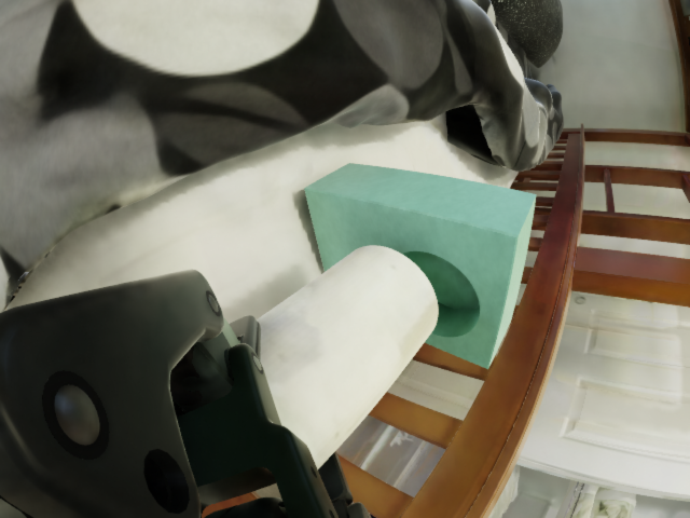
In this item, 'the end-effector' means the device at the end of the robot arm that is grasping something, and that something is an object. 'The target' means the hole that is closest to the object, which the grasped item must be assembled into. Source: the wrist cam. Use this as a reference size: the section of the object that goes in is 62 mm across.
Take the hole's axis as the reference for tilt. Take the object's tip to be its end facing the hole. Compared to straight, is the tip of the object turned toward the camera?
No

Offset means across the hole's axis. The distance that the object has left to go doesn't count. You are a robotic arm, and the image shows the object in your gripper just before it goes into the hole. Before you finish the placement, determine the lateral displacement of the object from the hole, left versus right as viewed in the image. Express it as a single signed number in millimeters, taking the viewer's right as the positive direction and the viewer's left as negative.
-18.9 mm

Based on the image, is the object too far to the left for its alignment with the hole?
Yes

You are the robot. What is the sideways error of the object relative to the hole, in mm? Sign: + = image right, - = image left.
-18.9 mm

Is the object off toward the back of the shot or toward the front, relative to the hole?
Toward the front
